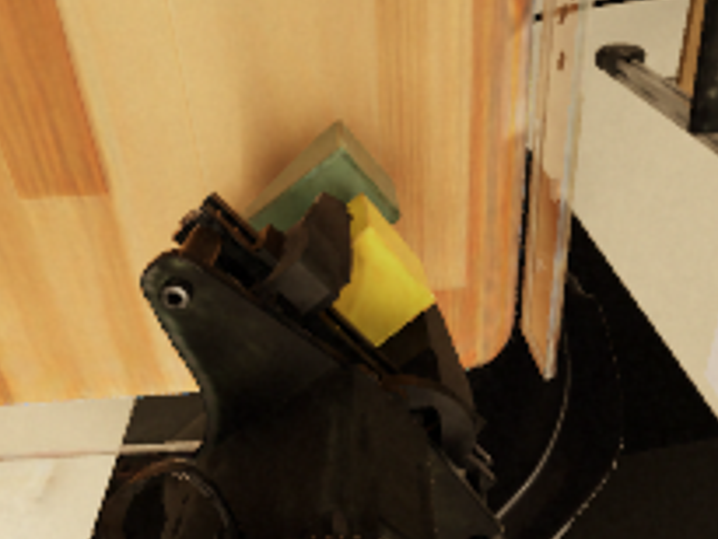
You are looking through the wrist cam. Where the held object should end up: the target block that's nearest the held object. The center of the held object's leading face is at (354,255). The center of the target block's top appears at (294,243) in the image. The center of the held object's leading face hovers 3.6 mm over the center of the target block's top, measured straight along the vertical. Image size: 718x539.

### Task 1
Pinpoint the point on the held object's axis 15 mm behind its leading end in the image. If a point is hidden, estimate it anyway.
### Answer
(359,275)
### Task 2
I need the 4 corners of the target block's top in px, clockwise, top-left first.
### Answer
(186,268), (341,147), (404,218), (254,327)
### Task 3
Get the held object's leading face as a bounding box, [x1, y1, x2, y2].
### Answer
[286, 190, 420, 315]
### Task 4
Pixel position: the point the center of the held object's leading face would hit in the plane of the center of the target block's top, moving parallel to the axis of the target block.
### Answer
(354,249)
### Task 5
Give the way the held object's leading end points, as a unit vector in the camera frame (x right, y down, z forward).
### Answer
[-0.15, -0.39, 0.91]
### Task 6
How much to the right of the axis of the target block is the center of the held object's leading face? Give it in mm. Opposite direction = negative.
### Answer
18
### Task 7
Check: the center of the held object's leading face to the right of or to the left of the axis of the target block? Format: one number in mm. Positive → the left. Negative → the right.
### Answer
-18
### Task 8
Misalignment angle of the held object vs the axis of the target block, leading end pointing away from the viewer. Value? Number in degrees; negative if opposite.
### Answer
7
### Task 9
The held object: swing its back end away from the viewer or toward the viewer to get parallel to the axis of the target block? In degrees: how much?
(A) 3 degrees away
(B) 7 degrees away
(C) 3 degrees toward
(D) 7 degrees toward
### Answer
B
